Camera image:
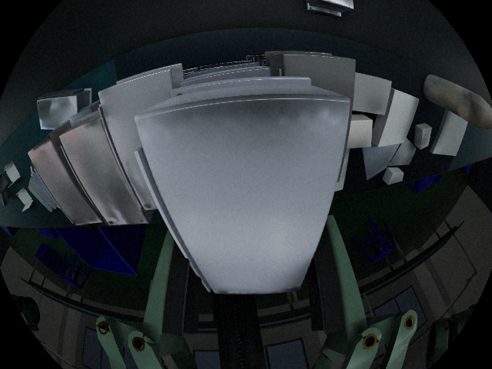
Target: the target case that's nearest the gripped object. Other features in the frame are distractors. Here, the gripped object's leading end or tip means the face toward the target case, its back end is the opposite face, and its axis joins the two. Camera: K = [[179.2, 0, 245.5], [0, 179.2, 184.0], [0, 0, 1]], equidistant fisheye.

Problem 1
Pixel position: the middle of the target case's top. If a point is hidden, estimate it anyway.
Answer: [234, 152]
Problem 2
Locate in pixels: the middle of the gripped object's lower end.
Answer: [248, 198]
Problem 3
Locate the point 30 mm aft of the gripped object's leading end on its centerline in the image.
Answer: [248, 249]
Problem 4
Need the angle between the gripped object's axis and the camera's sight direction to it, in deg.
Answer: 40°
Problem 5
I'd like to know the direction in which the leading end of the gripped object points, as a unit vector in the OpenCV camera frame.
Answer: [0.02, -0.58, 0.81]
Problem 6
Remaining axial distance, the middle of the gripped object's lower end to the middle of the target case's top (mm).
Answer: 36.4 mm
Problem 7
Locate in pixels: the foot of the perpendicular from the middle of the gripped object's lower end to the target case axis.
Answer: [240, 189]
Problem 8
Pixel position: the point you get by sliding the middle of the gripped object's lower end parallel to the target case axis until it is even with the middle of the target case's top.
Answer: [241, 160]
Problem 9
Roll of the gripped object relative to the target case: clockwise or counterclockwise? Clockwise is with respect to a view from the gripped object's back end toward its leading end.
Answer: clockwise
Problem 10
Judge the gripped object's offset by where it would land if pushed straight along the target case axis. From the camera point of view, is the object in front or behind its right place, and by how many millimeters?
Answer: Behind, 6.5 mm
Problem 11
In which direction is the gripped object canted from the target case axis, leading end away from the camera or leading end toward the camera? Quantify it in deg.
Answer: away, 4°
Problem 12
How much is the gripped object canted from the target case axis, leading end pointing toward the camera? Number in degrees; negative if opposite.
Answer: -4
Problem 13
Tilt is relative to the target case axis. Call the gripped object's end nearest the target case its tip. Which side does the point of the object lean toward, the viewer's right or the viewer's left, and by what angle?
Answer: The viewer's right, 8°
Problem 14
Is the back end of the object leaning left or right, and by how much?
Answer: Left, 8°
